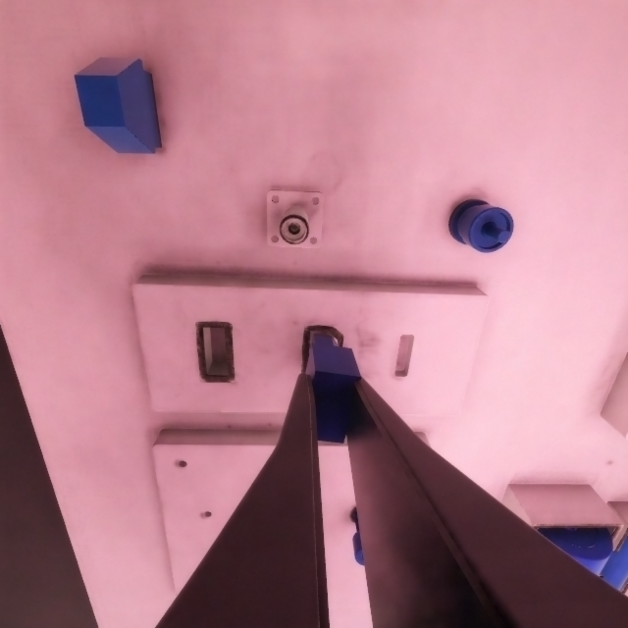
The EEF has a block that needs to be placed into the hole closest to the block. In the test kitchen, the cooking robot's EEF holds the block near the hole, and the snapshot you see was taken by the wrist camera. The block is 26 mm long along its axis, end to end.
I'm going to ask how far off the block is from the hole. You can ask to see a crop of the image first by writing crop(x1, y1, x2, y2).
crop(220, 290, 370, 440)
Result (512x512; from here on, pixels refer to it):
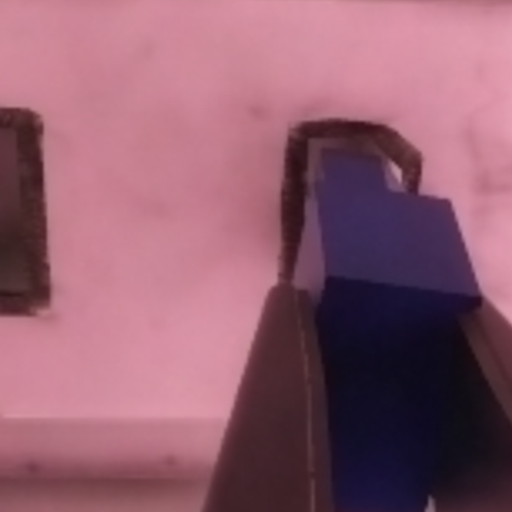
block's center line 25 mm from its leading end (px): [374, 394]

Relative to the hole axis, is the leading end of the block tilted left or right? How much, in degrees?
left, 1°

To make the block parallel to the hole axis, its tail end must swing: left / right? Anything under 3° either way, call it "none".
none
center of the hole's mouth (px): [352, 219]

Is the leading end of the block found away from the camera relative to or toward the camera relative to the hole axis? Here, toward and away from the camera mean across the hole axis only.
toward

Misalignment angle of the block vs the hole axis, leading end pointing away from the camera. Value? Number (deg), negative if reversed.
2

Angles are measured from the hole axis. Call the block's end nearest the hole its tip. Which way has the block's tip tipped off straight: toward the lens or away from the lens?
Away from the lens, by 2°.
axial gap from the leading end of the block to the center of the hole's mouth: 9 mm
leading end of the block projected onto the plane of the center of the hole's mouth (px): [344, 192]
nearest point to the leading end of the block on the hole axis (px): [357, 265]
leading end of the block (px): [349, 236]
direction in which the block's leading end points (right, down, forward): [-0.06, -0.37, 0.93]
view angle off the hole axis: 31°
